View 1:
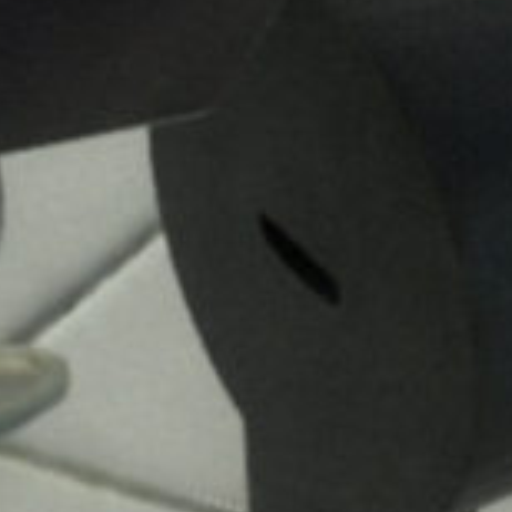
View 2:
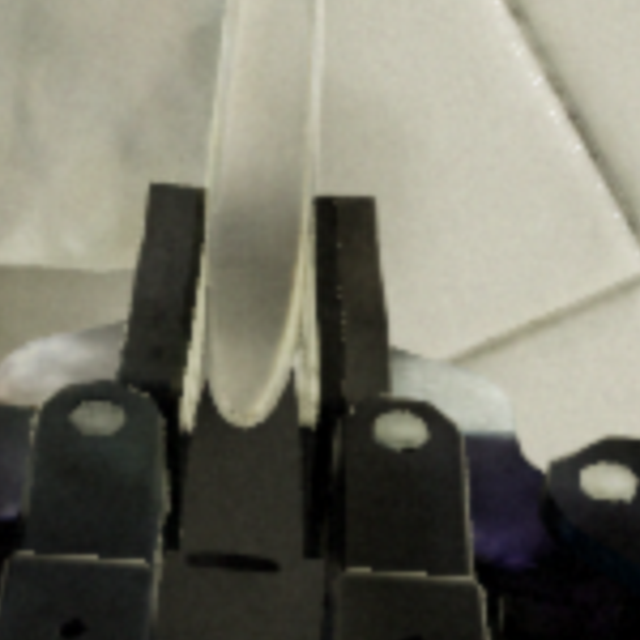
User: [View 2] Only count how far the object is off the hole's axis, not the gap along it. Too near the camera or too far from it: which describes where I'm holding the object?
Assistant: Too far from it.
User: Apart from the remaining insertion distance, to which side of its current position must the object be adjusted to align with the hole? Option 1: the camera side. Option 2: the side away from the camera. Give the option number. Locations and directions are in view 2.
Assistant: 1
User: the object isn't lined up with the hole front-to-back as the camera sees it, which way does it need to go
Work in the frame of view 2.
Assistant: forward, toward the camera
